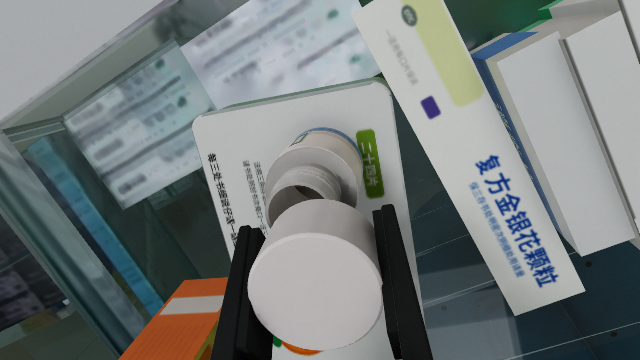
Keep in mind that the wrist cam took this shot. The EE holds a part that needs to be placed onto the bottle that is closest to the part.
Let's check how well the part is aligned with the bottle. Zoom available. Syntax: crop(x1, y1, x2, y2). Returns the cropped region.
crop(230, 120, 440, 330)
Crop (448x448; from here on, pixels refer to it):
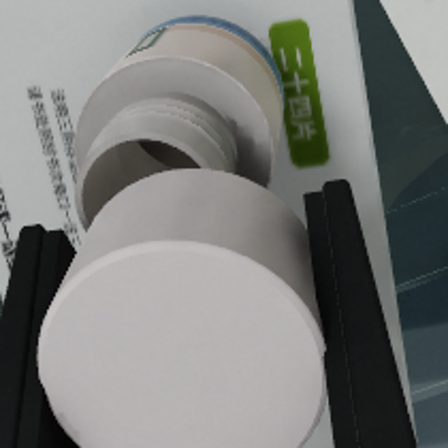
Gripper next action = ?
Tilt the part's tail end 3 degrees left, pivoting on its leading end. Shift the part 12.8 mm left and 5.9 mm to the near side. Then push it straight on.
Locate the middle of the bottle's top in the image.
[147, 203]
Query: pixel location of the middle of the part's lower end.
[199, 281]
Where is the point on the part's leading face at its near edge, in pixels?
[241, 176]
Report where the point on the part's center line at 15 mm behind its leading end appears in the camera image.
[189, 330]
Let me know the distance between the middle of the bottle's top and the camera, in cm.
14.8 cm
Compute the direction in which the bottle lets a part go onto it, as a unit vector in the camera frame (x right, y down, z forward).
[0.15, -0.33, 0.93]
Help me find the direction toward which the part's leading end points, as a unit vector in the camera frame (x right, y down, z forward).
[0.10, -0.32, 0.94]
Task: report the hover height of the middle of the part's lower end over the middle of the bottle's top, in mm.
8.0
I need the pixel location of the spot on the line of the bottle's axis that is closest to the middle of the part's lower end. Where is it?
[137, 223]
